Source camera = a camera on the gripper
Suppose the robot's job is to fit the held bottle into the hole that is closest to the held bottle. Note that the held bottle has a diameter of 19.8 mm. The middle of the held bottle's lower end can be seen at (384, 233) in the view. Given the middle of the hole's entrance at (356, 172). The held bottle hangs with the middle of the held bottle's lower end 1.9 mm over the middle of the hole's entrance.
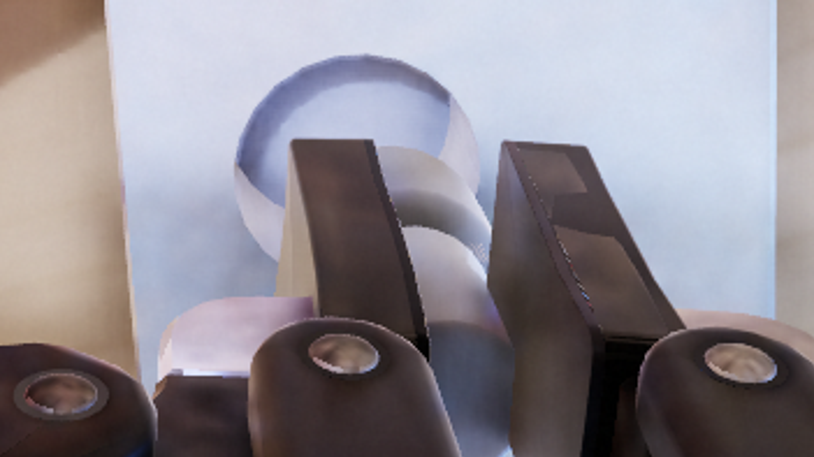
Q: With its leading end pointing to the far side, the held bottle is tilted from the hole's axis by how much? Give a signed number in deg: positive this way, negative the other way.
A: +1
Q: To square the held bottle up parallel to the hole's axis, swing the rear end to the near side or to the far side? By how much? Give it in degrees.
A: Far side, 1 degree
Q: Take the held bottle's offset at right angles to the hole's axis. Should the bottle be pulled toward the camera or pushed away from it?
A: pulled
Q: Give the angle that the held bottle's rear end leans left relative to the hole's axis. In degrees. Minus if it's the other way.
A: 0
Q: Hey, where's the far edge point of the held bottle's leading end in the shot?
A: (412, 319)
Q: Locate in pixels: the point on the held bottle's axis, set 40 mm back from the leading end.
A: (442, 394)
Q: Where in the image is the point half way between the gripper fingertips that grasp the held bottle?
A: (429, 240)
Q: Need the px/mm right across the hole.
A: 9.7
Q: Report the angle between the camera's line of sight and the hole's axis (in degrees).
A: 20 degrees
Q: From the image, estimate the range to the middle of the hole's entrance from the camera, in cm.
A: 20.5 cm
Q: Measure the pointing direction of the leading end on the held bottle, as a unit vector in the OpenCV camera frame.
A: [-0.01, -0.23, 0.97]
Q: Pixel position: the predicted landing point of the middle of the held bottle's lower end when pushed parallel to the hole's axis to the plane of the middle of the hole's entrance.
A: (382, 227)
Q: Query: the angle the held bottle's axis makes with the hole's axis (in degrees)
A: 1 degree
